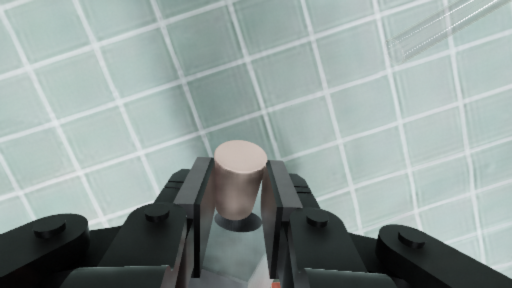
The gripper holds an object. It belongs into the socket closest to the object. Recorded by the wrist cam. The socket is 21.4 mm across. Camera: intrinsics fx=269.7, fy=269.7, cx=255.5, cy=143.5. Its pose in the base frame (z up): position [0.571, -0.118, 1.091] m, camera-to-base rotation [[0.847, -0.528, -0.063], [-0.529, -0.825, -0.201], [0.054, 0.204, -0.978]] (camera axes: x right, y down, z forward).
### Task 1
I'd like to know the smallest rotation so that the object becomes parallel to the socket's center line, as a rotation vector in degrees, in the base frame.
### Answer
[-19, 15, 0]
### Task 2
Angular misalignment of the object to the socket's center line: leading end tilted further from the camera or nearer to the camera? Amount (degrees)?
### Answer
23.9° further
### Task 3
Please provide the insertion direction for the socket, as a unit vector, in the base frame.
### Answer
[-0.64, -0.77, 0.00]
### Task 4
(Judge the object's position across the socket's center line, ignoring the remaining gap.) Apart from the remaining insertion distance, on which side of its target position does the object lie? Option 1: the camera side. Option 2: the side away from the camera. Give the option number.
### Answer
1
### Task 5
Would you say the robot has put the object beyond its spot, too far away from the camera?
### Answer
No
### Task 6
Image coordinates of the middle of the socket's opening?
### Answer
(238, 219)
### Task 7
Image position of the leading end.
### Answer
(234, 205)
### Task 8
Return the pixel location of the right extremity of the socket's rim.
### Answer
(262, 222)
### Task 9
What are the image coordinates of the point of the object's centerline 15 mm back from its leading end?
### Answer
(237, 179)
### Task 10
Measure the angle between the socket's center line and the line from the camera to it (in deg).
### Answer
62.7
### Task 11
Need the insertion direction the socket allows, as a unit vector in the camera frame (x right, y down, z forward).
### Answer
[-0.13, 0.97, 0.20]
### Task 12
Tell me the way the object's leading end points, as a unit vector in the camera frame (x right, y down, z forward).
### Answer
[-0.14, 0.81, 0.58]
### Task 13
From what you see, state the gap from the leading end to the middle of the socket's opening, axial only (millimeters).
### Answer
9.8
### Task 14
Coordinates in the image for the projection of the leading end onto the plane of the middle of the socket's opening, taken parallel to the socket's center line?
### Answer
(231, 226)
